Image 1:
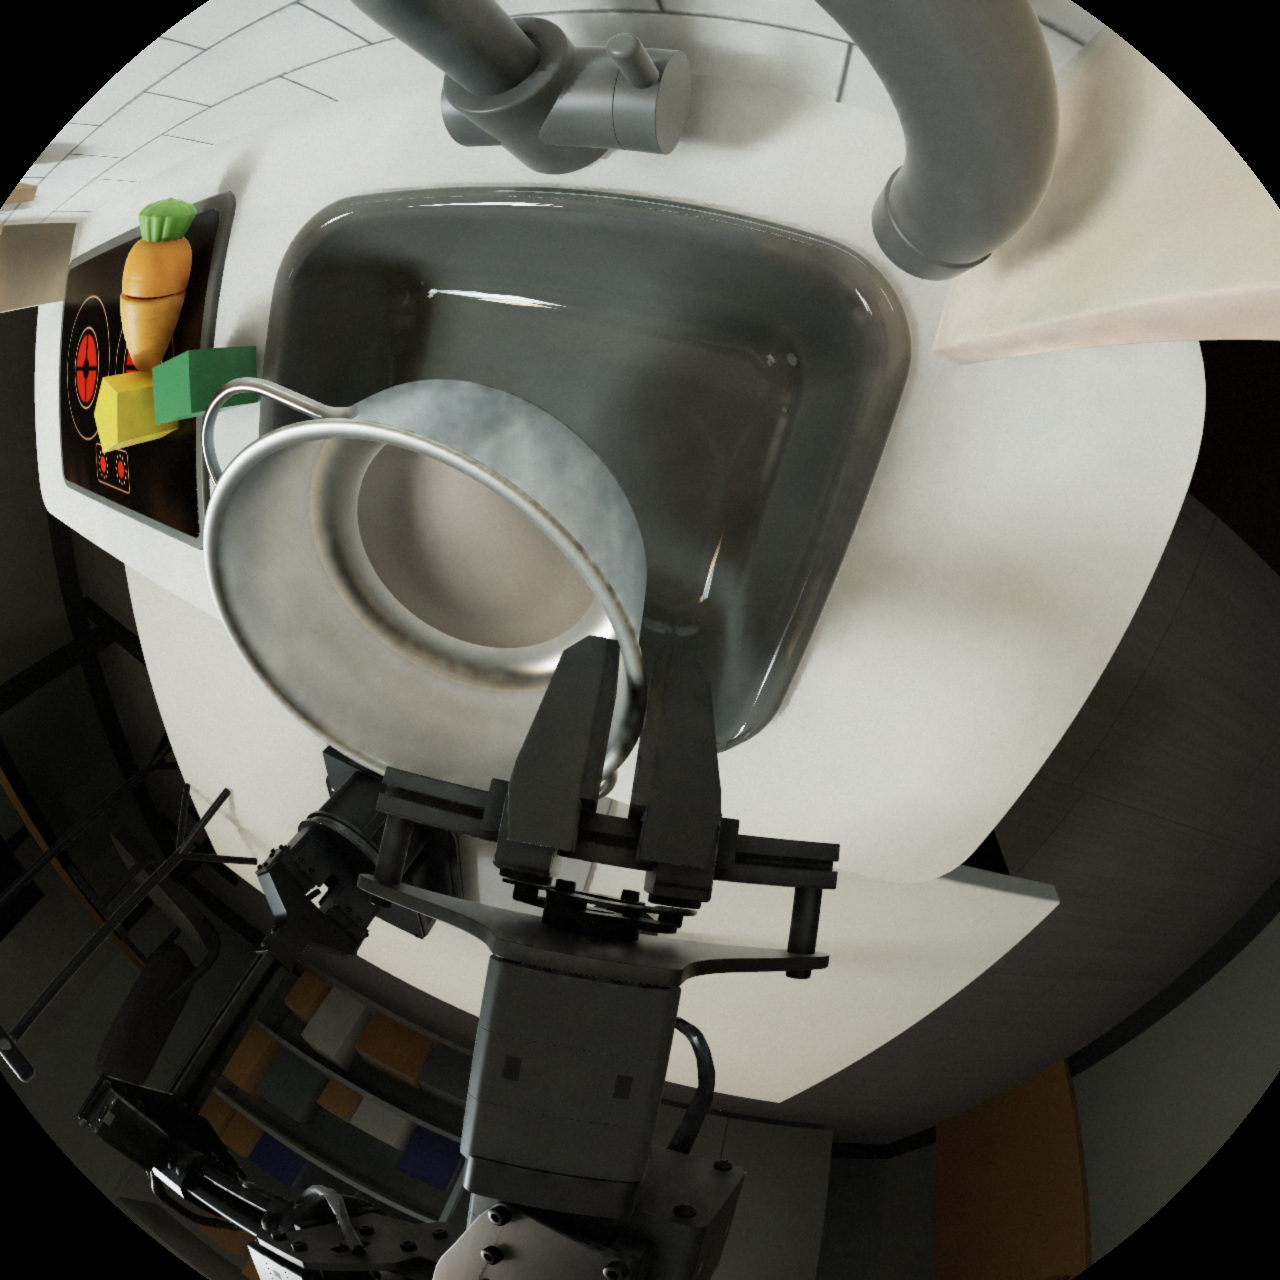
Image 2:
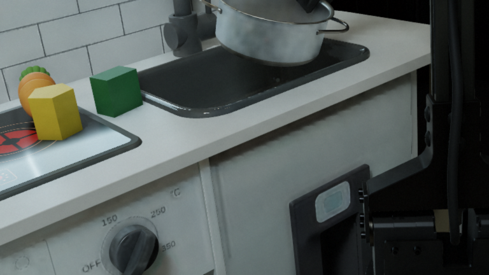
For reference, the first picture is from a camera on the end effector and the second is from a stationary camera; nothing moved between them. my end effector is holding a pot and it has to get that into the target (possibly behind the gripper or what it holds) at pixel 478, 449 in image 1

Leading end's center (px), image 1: (470, 547)
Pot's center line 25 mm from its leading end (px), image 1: (436, 597)
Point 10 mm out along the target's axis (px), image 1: (462, 453)
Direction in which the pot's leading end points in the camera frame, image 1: [0.14, -0.67, 0.73]
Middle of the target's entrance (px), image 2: (244, 64)
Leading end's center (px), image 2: (266, 47)
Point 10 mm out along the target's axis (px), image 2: (243, 55)
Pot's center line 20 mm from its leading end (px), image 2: (269, 29)
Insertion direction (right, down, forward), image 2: [0.12, 0.91, 0.40]
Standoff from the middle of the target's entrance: 19.7 mm
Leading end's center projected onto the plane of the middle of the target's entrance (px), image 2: (268, 65)
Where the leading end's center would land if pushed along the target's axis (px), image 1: (500, 531)

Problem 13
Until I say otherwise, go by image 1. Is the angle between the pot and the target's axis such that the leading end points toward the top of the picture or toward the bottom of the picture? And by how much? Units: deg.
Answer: Up, 17°

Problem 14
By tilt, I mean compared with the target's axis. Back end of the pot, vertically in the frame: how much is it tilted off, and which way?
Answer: 17°, down

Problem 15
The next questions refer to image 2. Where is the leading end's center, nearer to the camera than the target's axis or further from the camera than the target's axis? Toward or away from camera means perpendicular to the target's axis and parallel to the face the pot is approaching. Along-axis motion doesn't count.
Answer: Nearer

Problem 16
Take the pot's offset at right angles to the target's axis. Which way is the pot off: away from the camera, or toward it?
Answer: toward
